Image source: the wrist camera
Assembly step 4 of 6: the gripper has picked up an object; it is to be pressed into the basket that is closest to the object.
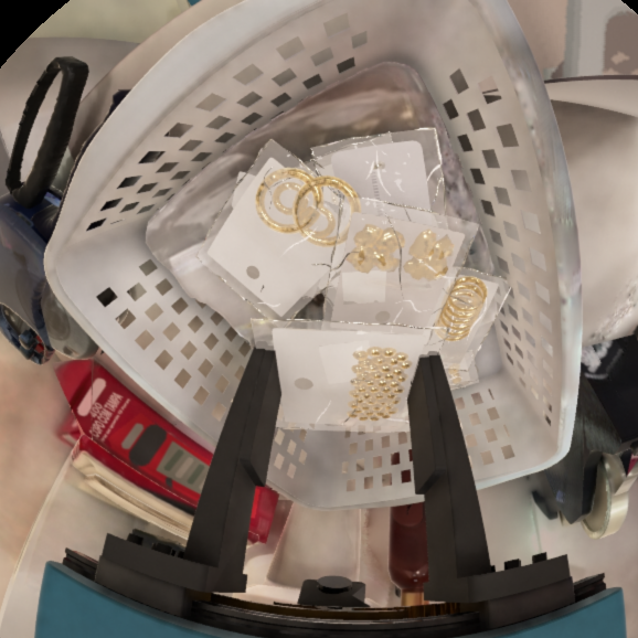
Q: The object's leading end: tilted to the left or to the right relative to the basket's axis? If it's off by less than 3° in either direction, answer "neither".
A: left
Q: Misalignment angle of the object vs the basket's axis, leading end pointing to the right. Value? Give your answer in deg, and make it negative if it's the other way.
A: -4
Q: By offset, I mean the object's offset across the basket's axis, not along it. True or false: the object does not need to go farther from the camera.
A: False
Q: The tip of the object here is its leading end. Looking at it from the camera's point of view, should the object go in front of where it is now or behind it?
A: behind
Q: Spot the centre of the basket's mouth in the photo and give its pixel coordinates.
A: (341,391)
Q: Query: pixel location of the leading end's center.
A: (337,382)
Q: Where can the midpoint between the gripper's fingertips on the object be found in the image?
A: (346,370)
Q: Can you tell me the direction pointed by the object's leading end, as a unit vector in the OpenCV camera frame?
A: [0.00, -0.68, 0.73]
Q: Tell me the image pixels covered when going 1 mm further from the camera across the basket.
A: 1.6
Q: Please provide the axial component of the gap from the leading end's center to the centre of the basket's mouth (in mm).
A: 5.3
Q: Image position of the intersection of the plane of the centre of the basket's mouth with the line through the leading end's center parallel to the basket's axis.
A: (338,371)
